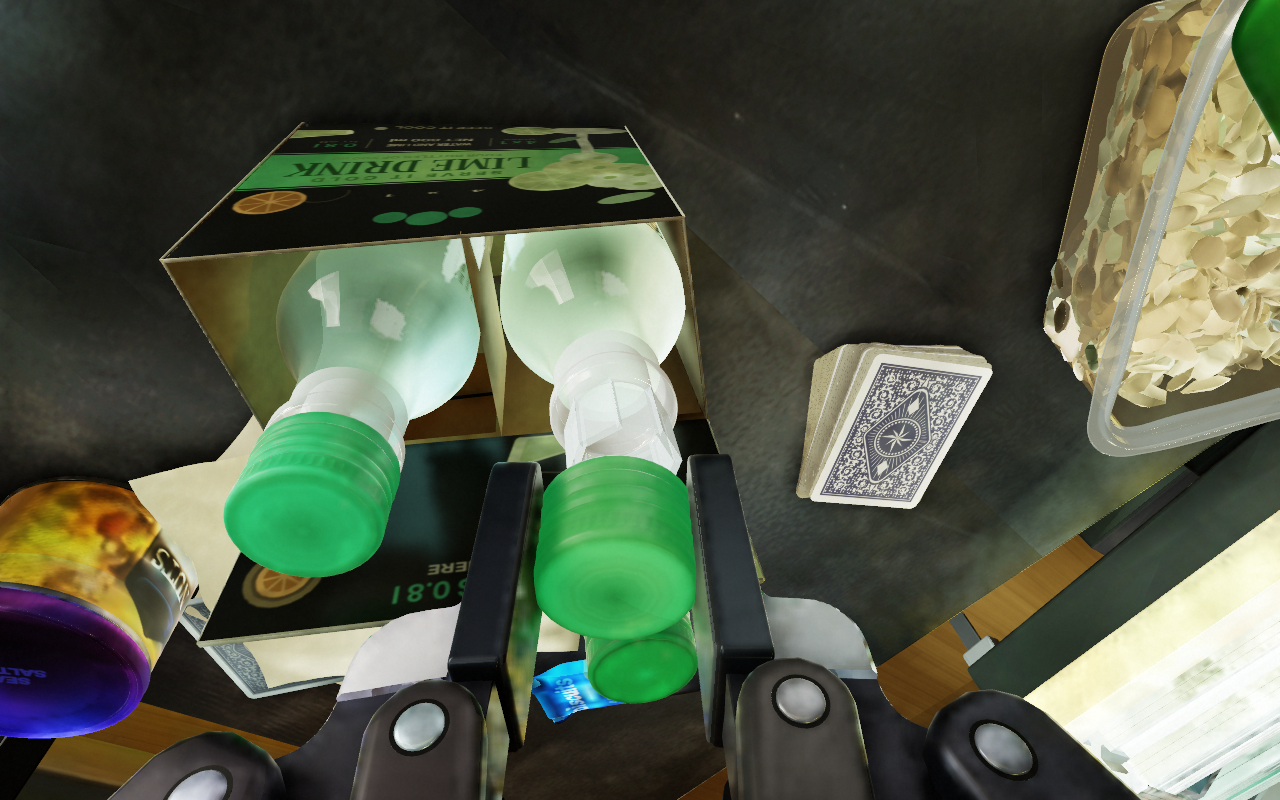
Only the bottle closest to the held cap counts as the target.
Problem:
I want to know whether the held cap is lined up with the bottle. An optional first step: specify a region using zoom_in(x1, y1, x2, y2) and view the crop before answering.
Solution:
zoom_in(440, 360, 750, 670)
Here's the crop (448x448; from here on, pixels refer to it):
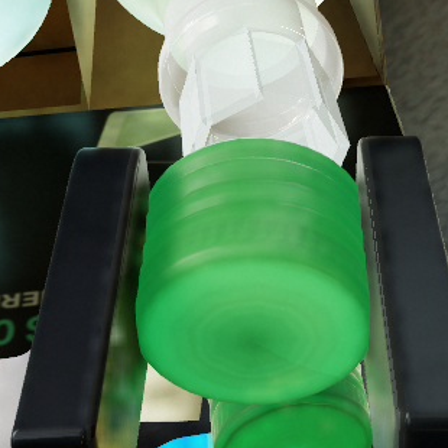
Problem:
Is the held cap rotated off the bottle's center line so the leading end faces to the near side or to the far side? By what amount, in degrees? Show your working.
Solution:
Leading end at [255, 210]
10 mm back along its center line: [255, 277]
If it were straight, that would be at [266, 273]
The difference has a component of 2.0 px to the far side
At about 6.53 px/mm, that's 2.0 / 6.53 = 0.3 mm
Its back end leans asin(0.3 / 10) = 2° that way, so its leading end points to the near side
Answer: near side, 2 deg
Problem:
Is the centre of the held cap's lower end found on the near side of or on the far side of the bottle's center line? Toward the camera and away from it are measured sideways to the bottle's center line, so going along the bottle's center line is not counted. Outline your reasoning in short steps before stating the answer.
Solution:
Leading end at [255, 210], bottle at [266, 157]
Gap along the axis ≈ 7.0 mm
Pushed straight on, it lands at [249, 171]
Its miss has a component of 10.7 px to the far side
Scale that way ≈ 6.3 px/mm
Offset = 10.7 / 6.3 = 1.7 mm
Answer: far side
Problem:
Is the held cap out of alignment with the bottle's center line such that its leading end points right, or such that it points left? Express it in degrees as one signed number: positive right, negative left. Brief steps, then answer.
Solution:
Leading end at [255, 210]
10 mm back along its center line: [255, 277]
If it were straight, that would be at [266, 273]
The difference has a component of 11.3 px left
At about 9.31 px/mm, that's 11.3 / 9.31 = 1.2 mm
Its back end leans asin(1.2 / 10) = 7° that way, so its leading end points right
Answer: 7
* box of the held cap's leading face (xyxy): [147, 128, 362, 282]
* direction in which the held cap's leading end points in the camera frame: [-0.02, -0.59, 0.81]
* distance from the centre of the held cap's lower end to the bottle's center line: 2.9 mm
